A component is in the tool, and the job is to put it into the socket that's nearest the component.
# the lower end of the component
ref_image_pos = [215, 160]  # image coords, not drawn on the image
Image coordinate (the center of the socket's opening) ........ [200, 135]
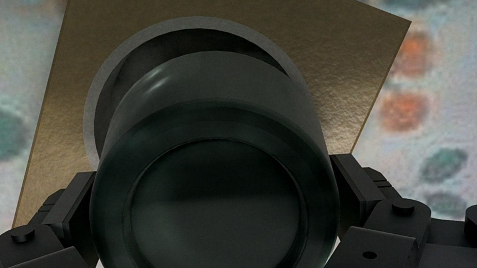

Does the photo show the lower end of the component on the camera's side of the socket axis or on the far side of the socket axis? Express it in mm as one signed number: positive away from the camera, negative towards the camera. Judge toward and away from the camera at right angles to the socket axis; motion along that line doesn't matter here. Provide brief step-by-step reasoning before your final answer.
Leading end at [215, 160], socket at [200, 135]
Gap along the axis ≈ 11.8 mm
Pushed straight in, it lands at [216, 149]
Its miss has a component of 12.8 px away from the camera
Scale that way ≈ 2.52 px/mm
Offset = 12.8 / 2.52 = 5.1 mm
Final answer: 5.1
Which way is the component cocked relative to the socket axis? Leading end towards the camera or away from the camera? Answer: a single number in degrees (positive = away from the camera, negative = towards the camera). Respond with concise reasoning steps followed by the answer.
If it were straight, the component would be seen about 21° from end-on
It's seen about 20° from end-on
Its tail end leans 21 - 20 = 1° towards the camera, so its leading end points away from the camera
Final answer: 1
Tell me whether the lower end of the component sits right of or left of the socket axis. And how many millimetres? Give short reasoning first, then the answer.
Leading end at [215, 160], socket at [200, 135]
Gap along the axis ≈ 11.8 mm
Pushed straight in, it lands at [216, 149]
Its miss has a component of 17.3 px right
Scale that way ≈ 2.68 px/mm
Offset = 17.3 / 2.68 = 6.5 mm
Final answer: 6.5 mm right
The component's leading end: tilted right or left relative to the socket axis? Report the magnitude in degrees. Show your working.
Leading end at [215, 160]
50 mm back along its center line: [216, 226]
If it were straight, that would be at [212, 232]
The difference has a component of 2.9 px right
At about 3.91 px/mm, that's 2.9 / 3.91 = 0.7 mm
Its tail end leans asin(0.7 / 50) = 1° that way, so its leading end points left
Final answer: 1° left
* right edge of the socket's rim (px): [304, 144]
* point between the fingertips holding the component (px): [217, 190]
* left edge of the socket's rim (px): [93, 125]
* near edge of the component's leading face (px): [226, 51]
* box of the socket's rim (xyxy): [94, 28, 305, 229]
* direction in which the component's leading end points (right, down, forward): [-0.04, -0.28, 0.96]
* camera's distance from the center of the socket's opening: 18.3 cm
